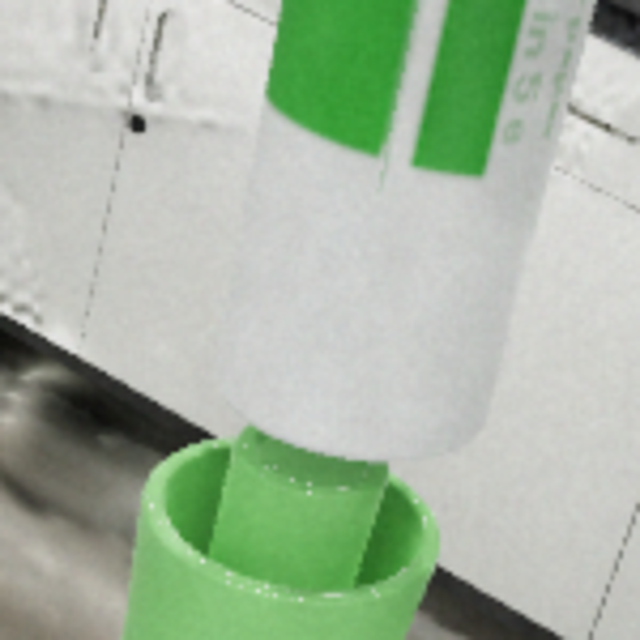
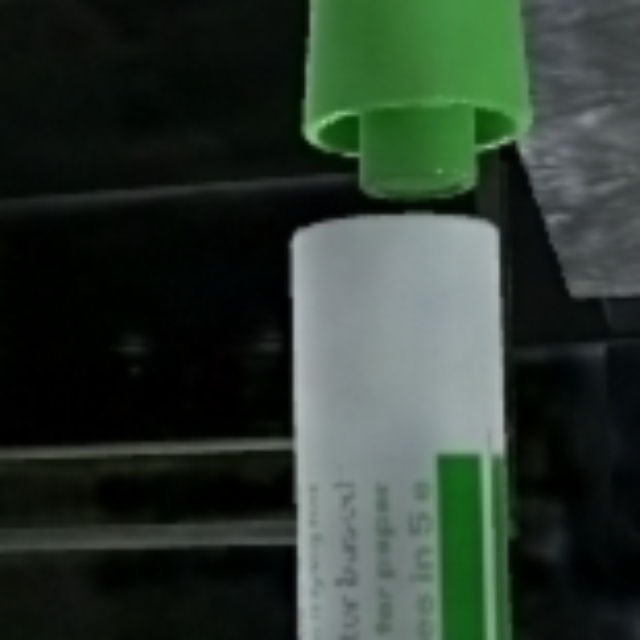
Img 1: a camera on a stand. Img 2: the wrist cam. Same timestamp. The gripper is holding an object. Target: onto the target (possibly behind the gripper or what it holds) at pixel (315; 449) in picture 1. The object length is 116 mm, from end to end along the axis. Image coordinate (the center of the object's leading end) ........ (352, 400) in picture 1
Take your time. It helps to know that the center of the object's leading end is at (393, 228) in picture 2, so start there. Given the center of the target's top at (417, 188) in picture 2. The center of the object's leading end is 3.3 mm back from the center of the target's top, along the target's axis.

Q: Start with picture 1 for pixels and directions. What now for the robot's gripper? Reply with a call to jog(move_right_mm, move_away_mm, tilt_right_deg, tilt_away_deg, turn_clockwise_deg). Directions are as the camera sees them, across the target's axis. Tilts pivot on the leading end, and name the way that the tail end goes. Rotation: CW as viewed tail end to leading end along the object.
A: jog(-1.4, -1.5, 3, -2, 0)
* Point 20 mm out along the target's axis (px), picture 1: (394, 167)
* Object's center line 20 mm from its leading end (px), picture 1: (418, 107)
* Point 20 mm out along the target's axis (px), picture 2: (423, 428)
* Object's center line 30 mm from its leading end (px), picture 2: (403, 592)
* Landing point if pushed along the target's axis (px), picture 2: (393, 189)
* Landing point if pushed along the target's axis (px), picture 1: (340, 443)
